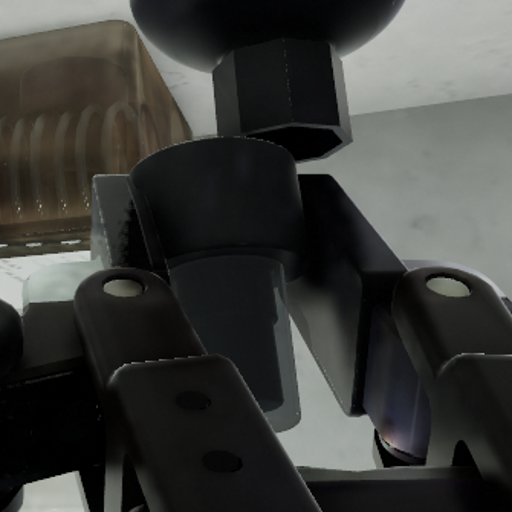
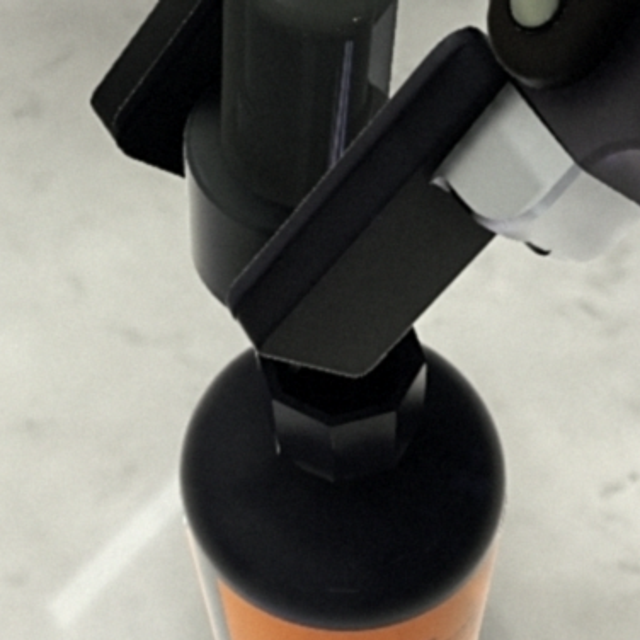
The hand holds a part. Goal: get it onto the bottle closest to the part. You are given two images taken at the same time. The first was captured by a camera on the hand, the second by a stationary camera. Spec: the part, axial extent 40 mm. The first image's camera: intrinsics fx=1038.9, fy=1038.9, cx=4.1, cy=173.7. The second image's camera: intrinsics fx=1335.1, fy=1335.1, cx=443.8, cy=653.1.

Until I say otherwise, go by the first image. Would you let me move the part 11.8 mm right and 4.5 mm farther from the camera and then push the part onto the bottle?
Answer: Not yet. Swing the part's tail end 2° left and 5° farther from the camera, pivoting on its leading end. Then make that move, and slide it straight on.
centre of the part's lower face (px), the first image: (210, 171)
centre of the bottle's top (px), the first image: (284, 146)
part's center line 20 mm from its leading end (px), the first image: (225, 292)
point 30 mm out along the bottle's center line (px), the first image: (305, 332)
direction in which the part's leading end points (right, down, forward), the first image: [-0.03, -0.91, 0.41]
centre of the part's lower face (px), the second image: (296, 248)
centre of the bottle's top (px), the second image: (340, 351)
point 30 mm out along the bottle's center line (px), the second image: (333, 182)
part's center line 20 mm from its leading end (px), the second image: (304, 124)
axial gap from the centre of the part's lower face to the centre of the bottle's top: 4.5 mm
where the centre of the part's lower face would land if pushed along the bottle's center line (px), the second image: (298, 271)
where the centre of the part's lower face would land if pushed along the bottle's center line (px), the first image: (207, 144)
